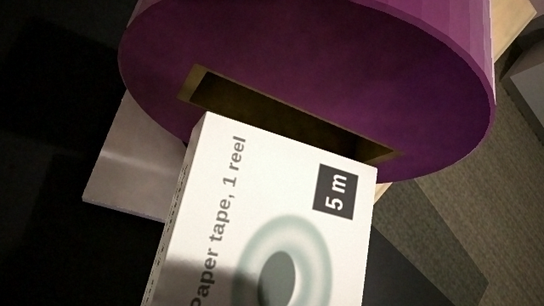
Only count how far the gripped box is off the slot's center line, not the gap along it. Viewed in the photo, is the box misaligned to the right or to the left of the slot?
Left

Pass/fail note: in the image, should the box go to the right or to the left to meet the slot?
To the right

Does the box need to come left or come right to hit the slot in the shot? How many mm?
Right, 1 mm

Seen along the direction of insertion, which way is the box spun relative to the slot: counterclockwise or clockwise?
It's spun counterclockwise.

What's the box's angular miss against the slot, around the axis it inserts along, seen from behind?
2 degrees counterclockwise

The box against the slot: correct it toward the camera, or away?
toward the camera

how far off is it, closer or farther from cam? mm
farther, 10 mm

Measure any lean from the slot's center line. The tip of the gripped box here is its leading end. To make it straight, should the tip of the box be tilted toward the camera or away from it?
The tip should be tilted 4° away from the camera.

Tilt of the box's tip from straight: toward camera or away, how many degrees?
Toward, 4°

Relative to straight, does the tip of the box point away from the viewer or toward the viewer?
toward
